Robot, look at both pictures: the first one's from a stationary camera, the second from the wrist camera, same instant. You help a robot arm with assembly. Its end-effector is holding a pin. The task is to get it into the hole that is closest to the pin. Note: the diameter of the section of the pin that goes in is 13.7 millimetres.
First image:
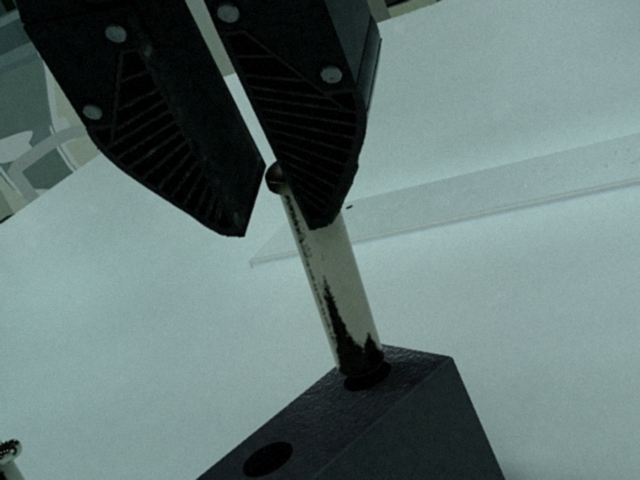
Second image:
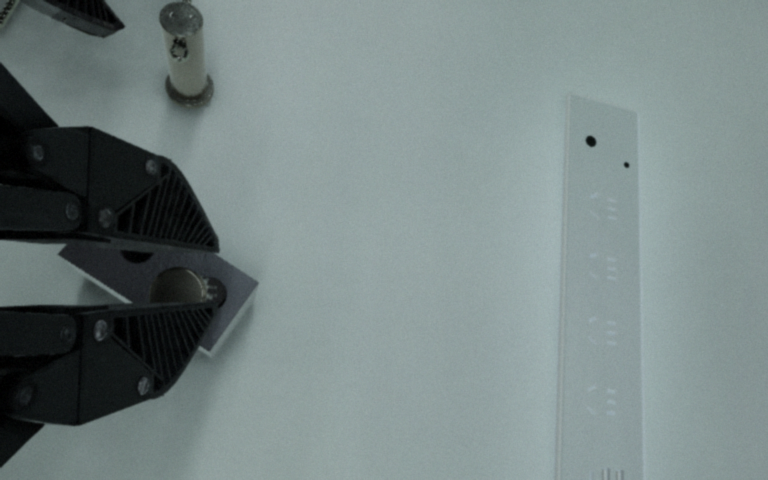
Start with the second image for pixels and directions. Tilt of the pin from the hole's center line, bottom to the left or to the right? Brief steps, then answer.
Bottom at (209, 292)
50 mm back along its center line: (185, 293)
If it were straight, that would be at (205, 268)
The difference has a component of 17.4 px to the left
At about 2.96 px/mm, that's 17.4 / 2.96 = 5.9 mm
Its upper end leans asin(5.9 / 50) = 7° that way, so its bottom points to the right
Final answer: Right

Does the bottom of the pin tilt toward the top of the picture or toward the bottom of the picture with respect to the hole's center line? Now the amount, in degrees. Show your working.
Bottom at (209, 292)
50 mm back along its center line: (185, 293)
If it were straight, that would be at (205, 268)
The difference has a component of 25.9 px toward the bottom of the picture
At about 2.77 px/mm, that's 25.9 / 2.77 = 9.4 mm
Its upper end leans asin(9.4 / 50) = 11° that way, so its bottom points toward the top of the picture
Final answer: Up, 11 degrees

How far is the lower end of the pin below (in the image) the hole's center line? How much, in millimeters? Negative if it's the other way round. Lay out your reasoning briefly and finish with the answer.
Bottom at (209, 292), hole at (210, 294)
Gap along the axis ≈ 4.6 mm
Pushed straight in, it lands at (210, 294)
Its miss has a component of 0.0 px toward the top of the picture
Scale that way ≈ 2.21 px/mm
Offset = 0.0 / 2.21 = 0.0 mm
Final answer: 0.0
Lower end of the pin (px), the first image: (361, 362)
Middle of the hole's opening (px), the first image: (367, 376)
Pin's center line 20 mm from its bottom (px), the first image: (343, 305)
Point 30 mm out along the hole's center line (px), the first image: (325, 285)
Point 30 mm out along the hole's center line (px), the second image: (207, 281)
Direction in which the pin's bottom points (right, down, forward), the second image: [-0.14, 0.09, 0.99]
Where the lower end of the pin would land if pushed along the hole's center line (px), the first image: (367, 376)

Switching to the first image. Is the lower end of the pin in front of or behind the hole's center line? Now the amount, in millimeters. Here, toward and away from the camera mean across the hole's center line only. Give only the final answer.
0.0 mm

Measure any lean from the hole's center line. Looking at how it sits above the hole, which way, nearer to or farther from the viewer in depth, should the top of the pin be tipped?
Away from the viewer
